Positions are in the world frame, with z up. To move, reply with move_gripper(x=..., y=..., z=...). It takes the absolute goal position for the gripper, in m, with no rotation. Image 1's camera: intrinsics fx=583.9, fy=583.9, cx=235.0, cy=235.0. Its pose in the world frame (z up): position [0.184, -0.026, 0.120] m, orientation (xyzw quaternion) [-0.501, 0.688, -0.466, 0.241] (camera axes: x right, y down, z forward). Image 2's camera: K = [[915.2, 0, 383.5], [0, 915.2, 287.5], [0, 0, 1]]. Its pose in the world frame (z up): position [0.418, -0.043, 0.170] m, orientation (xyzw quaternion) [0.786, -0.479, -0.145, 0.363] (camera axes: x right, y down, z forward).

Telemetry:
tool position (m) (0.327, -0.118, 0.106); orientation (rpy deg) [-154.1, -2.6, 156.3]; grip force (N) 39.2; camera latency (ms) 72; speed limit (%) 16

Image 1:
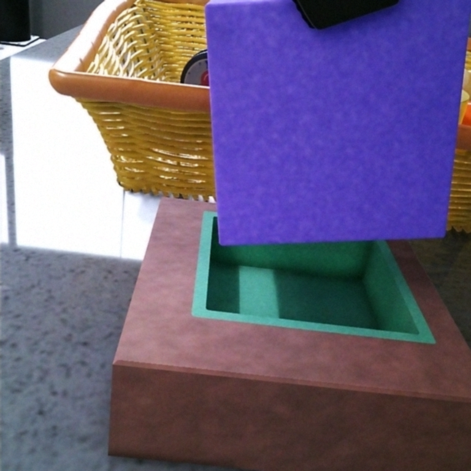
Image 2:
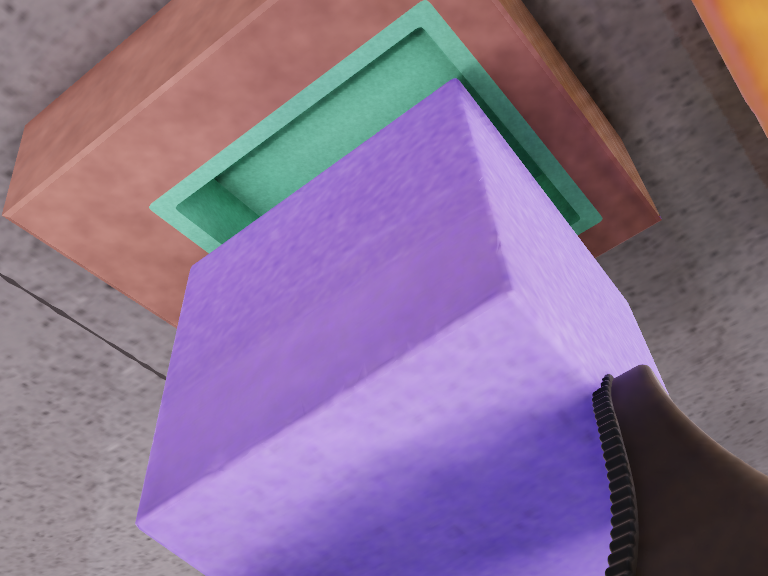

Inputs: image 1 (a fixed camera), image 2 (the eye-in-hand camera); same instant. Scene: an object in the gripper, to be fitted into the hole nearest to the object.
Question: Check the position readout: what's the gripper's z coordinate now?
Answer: 0.106 m

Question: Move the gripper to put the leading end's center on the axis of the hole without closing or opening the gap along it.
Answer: move_gripper(x=0.325, y=-0.116, z=0.106)
